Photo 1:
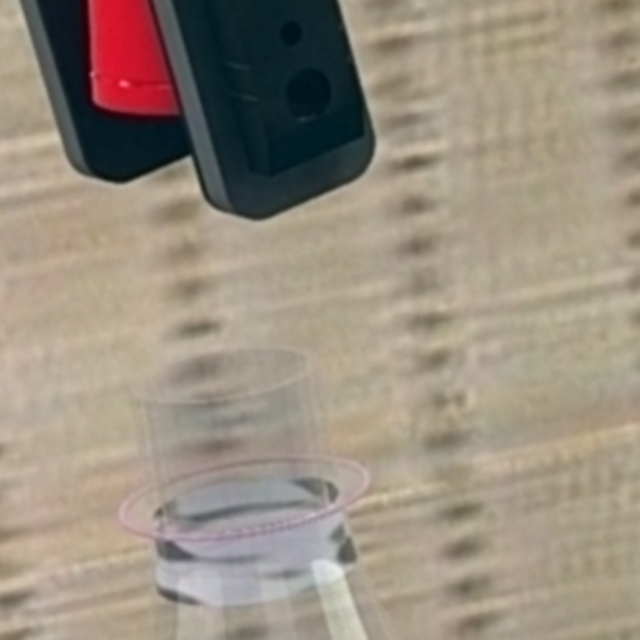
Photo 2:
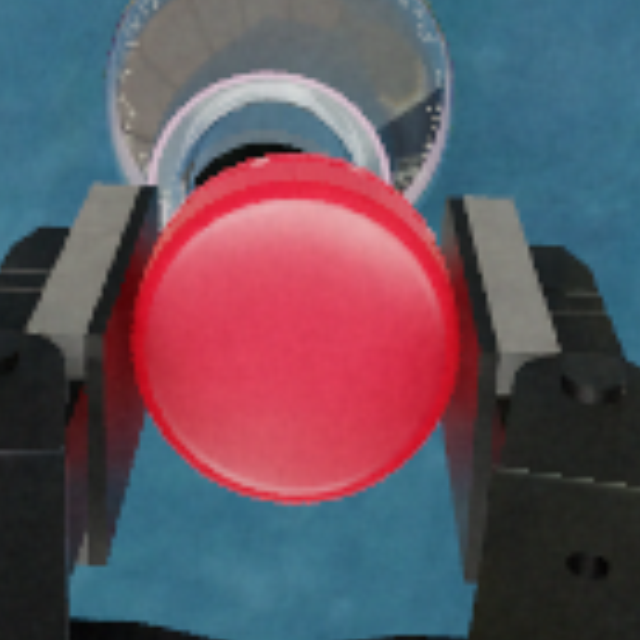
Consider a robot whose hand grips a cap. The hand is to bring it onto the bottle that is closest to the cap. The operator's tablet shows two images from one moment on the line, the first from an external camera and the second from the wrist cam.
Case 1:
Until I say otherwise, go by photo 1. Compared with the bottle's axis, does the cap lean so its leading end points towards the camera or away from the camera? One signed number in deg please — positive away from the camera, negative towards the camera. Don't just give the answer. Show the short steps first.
Leading end at [214, 92]
10 mm back along its center line: [209, 14]
If it were straight, that would be at [202, 16]
The difference has a component of 0.8 px away from the camera
At about 1.63 px/mm, that's 0.8 / 1.63 = 0.5 mm
Its tail end leans asin(0.5 / 10) = 3° that way, so its leading end points towards the camera
Answer: -3

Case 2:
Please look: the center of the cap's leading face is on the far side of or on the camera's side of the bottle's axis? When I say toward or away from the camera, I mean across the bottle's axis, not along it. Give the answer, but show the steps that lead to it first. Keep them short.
Photo 1: leading end at [214, 92], bottle at [224, 373]
Photo 2: leading end at [296, 304], bottle at [266, 226]
Let g be the gap along the axis, d the offset away from photo 1's camera, and s the offset to the right in photo 1
s ≈ 4.3 mm
In photo 1 it looks 35.4 mm out along the axis: 0.96 g + 0.26 d = 35.4
In photo 2 it looks 3.8 mm across the axis (right is positive): -0.92 d + 0.38 s = 3.8
Solving: g = 37.5 mm, d = -2.4 mm
Answer: Camera's side

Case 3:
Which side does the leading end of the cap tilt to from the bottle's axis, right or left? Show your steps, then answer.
Leading end at [214, 92]
10 mm back along its center line: [209, 14]
If it were straight, that would be at [202, 16]
The difference has a component of 7.2 px right
At about 7.92 px/mm, that's 7.2 / 7.92 = 0.9 mm
Its tail end leans asin(0.9 / 10) = 5° that way, so its leading end points left
Answer: Left

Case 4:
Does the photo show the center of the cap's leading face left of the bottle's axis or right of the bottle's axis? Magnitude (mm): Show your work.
Leading end at [214, 92], bottle at [224, 373]
Gap along the axis ≈ 37.4 mm
Pushed straight on, it lands at [258, 373]
Its miss has a component of 33.5 px right
Scale that way ≈ 7.78 px/mm
Offset = 33.5 / 7.78 = 4.3 mm
Answer: Right, 4.3 mm
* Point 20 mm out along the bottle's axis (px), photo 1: [201, 224]
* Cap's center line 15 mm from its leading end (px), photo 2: [295, 342]
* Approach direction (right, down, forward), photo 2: [0.03, -0.17, 0.99]
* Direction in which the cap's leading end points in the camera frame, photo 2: [0.03, -0.06, 1.00]
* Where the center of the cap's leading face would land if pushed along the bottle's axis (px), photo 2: [299, 206]

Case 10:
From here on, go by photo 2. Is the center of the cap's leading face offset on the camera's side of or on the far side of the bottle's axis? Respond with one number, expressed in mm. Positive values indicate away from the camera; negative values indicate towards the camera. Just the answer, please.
-2.9

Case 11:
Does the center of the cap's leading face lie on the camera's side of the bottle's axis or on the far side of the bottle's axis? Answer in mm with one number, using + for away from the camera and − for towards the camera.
-2.9
